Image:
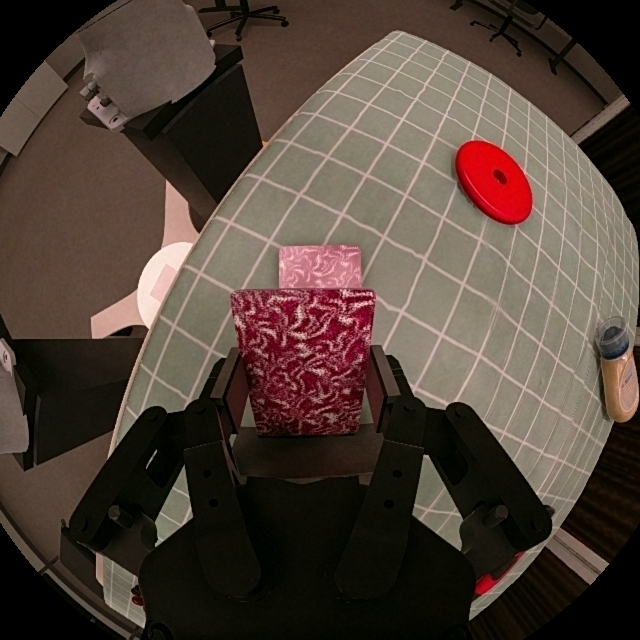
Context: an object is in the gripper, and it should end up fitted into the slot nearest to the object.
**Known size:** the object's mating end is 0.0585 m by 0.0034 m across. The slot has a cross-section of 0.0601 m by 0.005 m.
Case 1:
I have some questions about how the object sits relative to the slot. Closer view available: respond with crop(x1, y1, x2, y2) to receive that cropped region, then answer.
crop(200, 260, 430, 490)
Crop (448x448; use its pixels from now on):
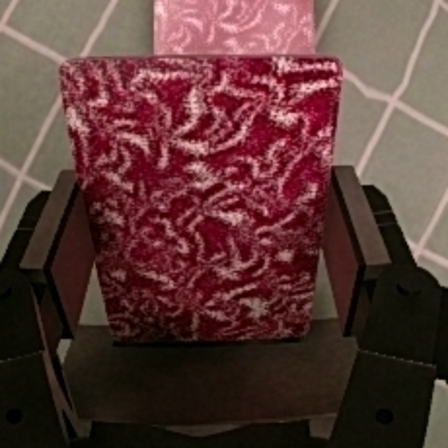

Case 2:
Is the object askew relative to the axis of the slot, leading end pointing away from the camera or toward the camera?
Away

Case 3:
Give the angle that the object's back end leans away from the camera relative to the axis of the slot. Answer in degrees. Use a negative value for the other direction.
-15

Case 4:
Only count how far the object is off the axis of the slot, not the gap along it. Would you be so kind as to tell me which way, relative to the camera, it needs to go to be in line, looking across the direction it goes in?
Away from the camera

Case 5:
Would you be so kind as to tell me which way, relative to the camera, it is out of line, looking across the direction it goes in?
Toward the camera
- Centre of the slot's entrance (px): (210, 342)
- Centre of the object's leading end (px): (211, 339)
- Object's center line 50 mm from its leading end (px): (205, 208)
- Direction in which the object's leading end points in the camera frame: [0.00, 0.88, 0.47]
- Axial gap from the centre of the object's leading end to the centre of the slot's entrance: 3.6 mm
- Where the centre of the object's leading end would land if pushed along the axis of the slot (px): (212, 348)
